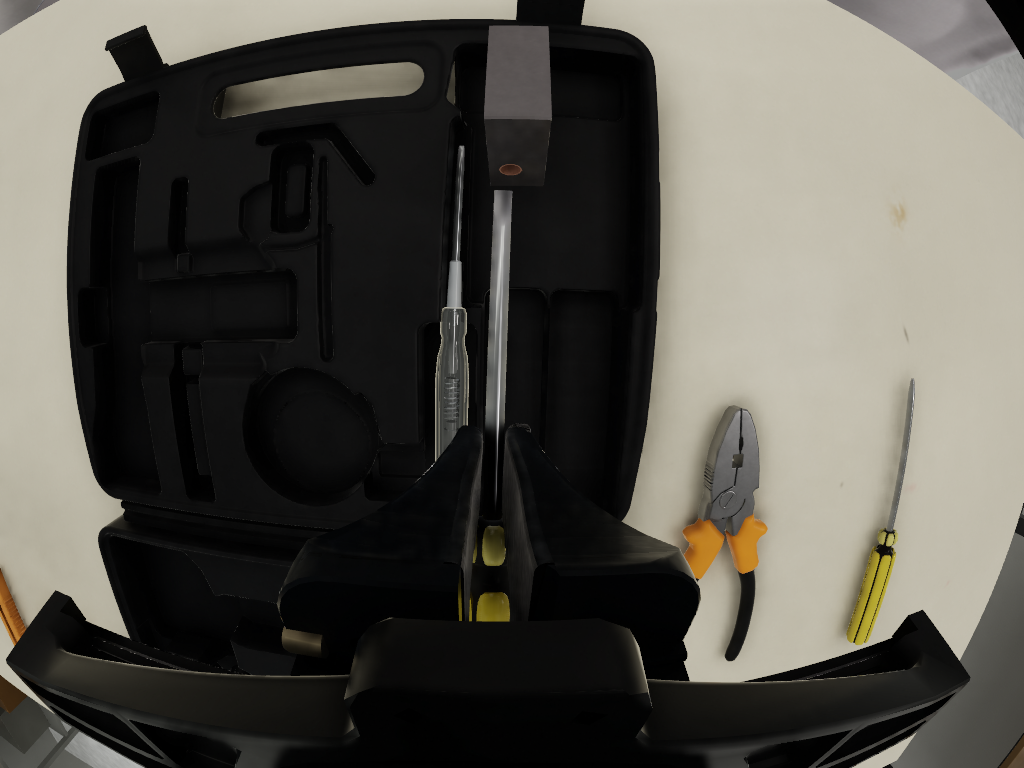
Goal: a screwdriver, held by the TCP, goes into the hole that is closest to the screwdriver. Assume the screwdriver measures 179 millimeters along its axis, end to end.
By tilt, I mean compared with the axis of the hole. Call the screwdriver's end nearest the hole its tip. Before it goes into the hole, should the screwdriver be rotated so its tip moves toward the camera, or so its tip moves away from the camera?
It should be rotated so its tip moves away from the camera.
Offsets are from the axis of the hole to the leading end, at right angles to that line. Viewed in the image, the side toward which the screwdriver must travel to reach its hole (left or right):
Right
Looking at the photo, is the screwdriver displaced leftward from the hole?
Yes
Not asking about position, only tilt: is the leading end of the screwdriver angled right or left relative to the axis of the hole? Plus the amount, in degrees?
right, 1 deg
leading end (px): [503, 191]
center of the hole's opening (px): [510, 169]
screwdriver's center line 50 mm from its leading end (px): [496, 367]
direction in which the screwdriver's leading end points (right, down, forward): [0.03, -1.00, 0.04]
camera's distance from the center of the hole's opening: 14.0 cm
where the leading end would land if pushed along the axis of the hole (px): [503, 169]
